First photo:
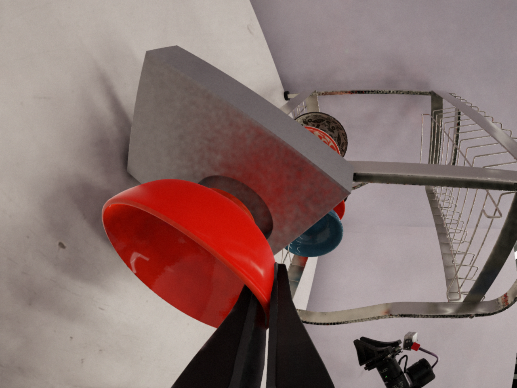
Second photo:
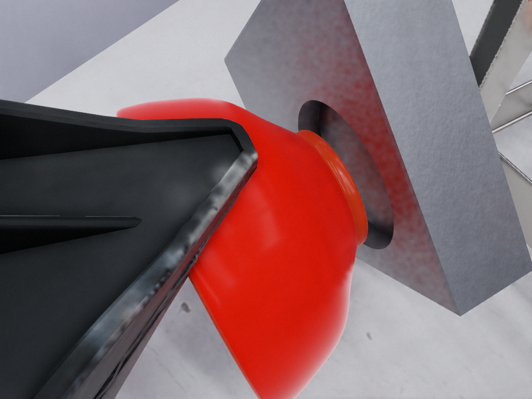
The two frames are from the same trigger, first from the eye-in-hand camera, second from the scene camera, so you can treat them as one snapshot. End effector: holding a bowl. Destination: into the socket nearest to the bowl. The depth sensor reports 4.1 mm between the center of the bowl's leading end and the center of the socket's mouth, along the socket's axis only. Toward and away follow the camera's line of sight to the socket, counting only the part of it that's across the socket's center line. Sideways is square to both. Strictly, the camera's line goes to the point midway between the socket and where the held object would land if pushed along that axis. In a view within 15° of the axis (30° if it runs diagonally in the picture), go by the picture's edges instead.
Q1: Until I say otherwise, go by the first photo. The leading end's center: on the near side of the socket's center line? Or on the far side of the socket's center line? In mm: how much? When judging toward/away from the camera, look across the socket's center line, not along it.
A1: 3 mm to the far side
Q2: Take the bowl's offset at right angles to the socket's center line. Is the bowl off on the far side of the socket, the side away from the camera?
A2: Yes
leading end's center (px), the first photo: (223, 216)
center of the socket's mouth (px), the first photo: (230, 213)
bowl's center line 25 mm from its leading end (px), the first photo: (204, 242)
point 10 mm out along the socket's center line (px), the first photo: (223, 223)
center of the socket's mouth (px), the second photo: (339, 177)
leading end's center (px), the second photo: (330, 187)
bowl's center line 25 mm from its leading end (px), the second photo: (274, 217)
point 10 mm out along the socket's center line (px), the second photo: (317, 188)
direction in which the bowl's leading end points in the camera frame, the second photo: [0.87, -0.45, 0.18]
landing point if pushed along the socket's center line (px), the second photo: (338, 182)
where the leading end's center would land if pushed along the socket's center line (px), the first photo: (225, 213)
